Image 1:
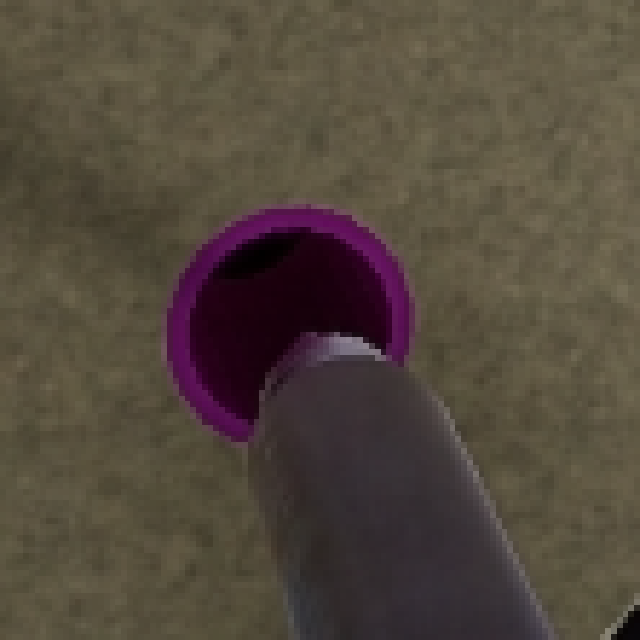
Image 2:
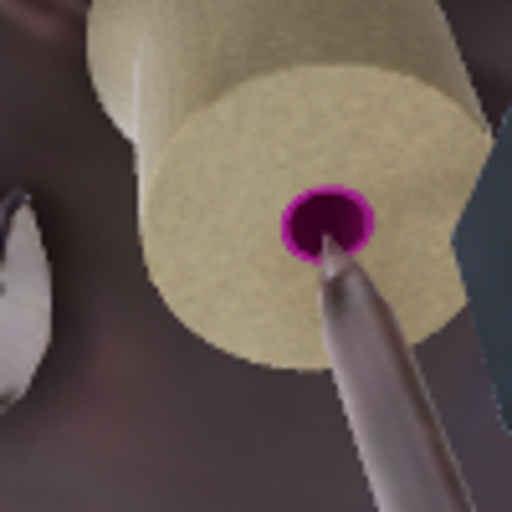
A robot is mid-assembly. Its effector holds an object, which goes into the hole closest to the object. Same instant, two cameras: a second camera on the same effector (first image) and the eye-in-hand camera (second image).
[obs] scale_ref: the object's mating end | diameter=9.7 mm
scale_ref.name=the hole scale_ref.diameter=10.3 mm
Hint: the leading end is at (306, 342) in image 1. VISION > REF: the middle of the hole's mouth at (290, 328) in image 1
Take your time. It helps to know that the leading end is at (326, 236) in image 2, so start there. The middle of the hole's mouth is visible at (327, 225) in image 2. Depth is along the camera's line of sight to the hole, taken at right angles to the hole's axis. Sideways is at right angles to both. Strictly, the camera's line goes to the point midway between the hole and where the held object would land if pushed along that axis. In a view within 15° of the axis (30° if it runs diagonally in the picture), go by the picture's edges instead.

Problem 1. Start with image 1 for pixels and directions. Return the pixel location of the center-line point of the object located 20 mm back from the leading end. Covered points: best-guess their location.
(351, 456)

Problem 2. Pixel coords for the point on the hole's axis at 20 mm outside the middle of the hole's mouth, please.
(351, 465)

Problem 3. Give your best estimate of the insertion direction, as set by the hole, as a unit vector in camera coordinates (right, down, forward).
[-0.23, -0.12, 0.97]

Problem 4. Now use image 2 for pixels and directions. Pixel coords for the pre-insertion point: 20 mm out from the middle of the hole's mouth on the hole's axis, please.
(347, 313)

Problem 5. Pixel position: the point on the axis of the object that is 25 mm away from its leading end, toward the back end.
(367, 349)

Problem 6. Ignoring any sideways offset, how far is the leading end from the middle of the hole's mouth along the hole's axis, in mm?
2.1 mm

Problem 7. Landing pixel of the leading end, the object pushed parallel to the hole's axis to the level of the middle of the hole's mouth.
(324, 228)

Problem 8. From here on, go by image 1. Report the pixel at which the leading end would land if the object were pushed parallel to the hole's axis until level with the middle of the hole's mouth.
(300, 329)

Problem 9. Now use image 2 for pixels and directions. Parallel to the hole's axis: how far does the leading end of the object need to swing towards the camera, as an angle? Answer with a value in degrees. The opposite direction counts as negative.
-0.8

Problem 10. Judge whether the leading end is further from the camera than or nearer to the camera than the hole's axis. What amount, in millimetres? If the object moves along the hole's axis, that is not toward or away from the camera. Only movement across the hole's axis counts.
further, 0.3 mm

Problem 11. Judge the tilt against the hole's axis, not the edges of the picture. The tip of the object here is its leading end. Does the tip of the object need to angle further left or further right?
Further right

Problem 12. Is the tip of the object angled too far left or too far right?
Too far left
